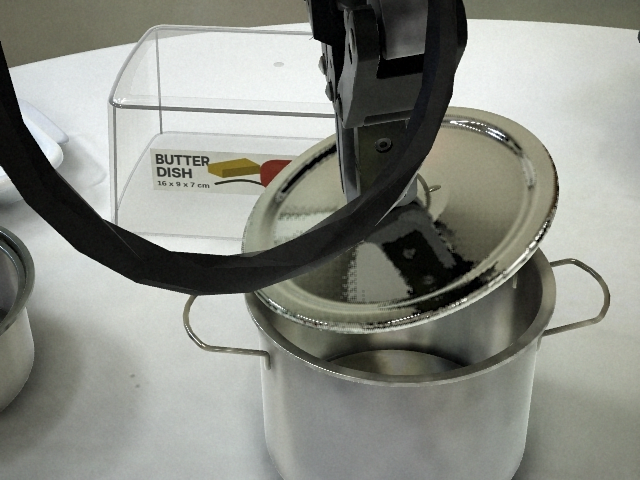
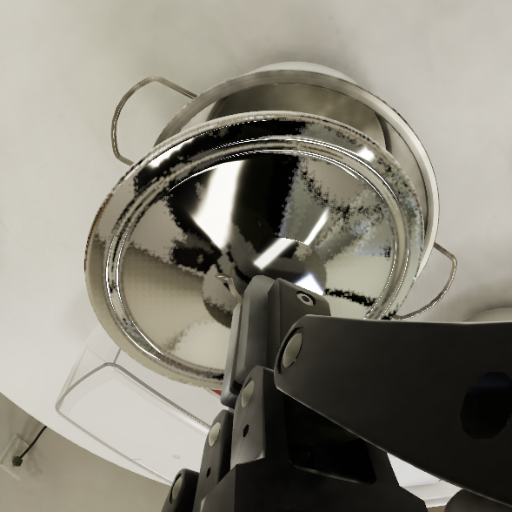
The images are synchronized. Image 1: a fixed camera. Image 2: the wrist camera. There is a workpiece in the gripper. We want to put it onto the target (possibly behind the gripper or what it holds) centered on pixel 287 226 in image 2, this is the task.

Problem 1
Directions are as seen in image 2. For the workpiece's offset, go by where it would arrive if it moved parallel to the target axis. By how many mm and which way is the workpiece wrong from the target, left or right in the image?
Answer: 4 mm left

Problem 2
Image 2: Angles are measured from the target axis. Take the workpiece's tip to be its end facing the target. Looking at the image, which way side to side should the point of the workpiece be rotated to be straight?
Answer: Right

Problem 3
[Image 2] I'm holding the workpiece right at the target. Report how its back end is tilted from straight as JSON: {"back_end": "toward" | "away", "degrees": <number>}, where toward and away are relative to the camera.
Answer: {"back_end": "away", "degrees": 3}

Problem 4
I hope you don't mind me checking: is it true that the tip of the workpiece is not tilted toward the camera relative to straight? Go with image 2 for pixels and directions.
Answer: No

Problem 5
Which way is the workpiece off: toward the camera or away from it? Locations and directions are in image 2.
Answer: Away from the camera, 10 mm.

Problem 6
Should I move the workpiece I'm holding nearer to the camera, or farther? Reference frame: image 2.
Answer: I should move it nearer.
